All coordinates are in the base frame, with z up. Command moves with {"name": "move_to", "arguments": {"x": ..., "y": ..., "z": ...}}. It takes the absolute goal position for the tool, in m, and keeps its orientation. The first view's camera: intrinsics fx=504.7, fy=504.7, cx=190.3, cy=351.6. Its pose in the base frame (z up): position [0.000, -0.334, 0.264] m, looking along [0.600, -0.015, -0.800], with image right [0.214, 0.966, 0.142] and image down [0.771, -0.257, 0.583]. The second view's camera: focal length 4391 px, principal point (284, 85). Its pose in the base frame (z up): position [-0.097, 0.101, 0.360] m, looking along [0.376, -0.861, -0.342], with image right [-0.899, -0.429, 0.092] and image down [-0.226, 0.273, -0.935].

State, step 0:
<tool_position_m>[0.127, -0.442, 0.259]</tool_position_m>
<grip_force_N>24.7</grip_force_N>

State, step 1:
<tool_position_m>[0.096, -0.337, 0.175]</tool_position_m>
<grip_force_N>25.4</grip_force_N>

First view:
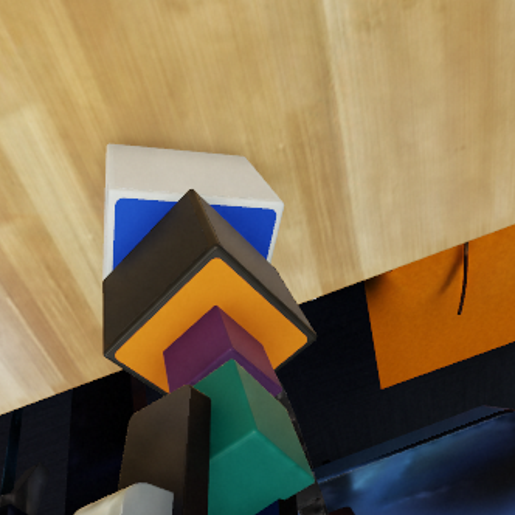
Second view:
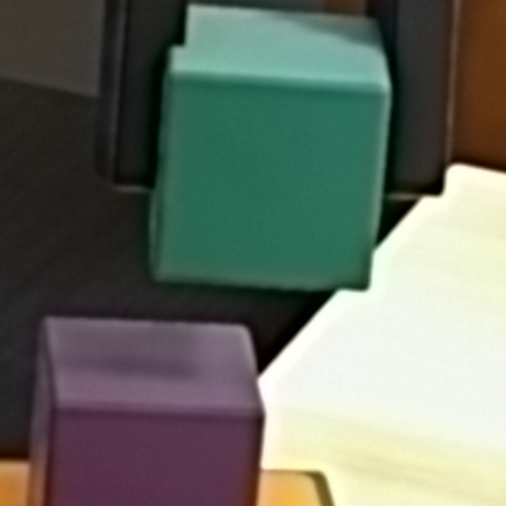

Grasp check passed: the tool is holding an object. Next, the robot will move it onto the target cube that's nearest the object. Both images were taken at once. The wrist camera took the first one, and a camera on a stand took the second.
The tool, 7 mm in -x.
{"name": "move_to", "arguments": {"x": 0.089, "y": -0.337, "z": 0.175}}
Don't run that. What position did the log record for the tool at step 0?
[0.127, -0.442, 0.259]
